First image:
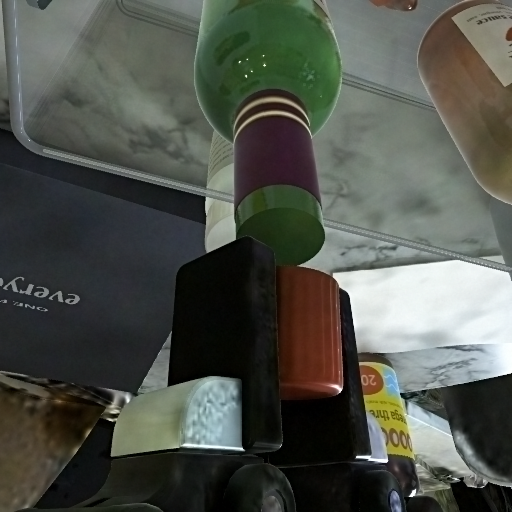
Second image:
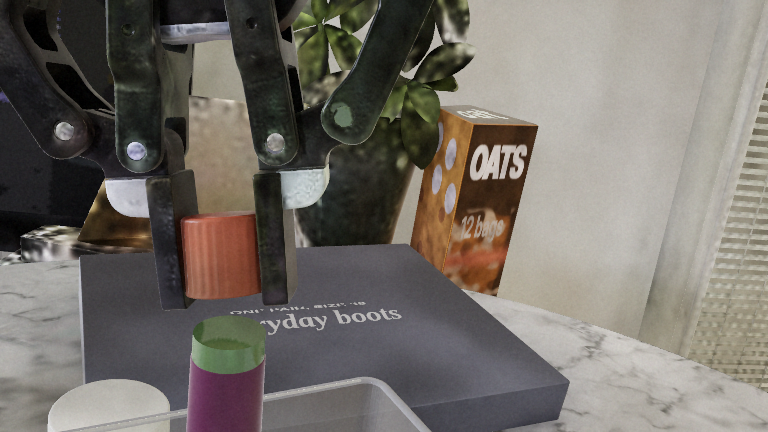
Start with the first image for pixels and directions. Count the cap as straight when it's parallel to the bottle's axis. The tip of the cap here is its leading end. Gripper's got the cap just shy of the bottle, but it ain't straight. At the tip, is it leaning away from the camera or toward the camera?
Toward
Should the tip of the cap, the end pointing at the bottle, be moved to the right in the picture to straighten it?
No
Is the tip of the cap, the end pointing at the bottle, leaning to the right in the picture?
Yes
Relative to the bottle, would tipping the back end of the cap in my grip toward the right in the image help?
Yes
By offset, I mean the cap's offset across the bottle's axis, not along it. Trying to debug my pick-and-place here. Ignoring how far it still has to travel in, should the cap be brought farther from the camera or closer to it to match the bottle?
Closer
